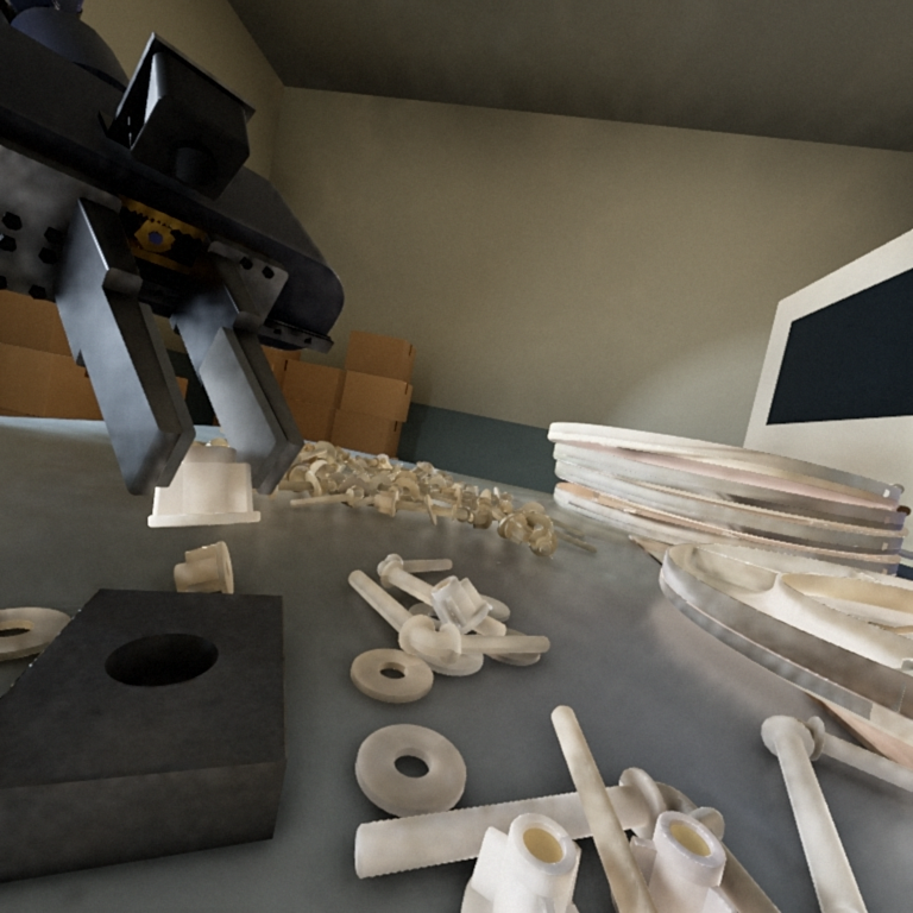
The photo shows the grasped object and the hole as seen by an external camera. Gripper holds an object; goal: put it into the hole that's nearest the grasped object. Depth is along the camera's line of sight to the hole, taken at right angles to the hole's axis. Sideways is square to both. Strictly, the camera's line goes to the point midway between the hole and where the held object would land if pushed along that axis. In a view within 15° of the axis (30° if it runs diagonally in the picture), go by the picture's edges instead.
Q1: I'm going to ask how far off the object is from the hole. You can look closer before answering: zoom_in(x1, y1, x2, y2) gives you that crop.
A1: zoom_in(0, 390, 370, 760)
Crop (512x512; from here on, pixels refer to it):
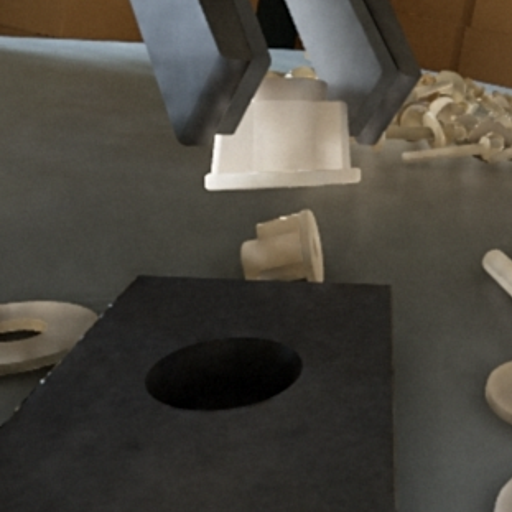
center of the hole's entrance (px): (228, 370)
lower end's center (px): (287, 185)
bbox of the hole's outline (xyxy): [145, 337, 302, 410]
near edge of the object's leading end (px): (285, 186)
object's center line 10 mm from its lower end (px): (288, 128)
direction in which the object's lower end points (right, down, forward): [0.04, 0.99, -0.10]
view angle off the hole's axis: 60°
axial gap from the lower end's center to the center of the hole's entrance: 37.8 mm
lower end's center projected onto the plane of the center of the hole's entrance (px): (252, 387)
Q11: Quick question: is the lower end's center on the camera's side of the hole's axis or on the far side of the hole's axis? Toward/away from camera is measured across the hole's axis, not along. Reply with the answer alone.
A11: camera's side
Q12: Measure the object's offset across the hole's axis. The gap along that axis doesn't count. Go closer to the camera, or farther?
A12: Farther.
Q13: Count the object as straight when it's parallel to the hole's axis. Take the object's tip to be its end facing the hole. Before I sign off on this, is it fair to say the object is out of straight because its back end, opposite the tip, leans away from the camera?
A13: Yes
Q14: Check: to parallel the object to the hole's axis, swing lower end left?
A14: yes
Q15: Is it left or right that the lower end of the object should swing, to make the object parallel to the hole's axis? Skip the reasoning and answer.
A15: left
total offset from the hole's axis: 7.5 mm
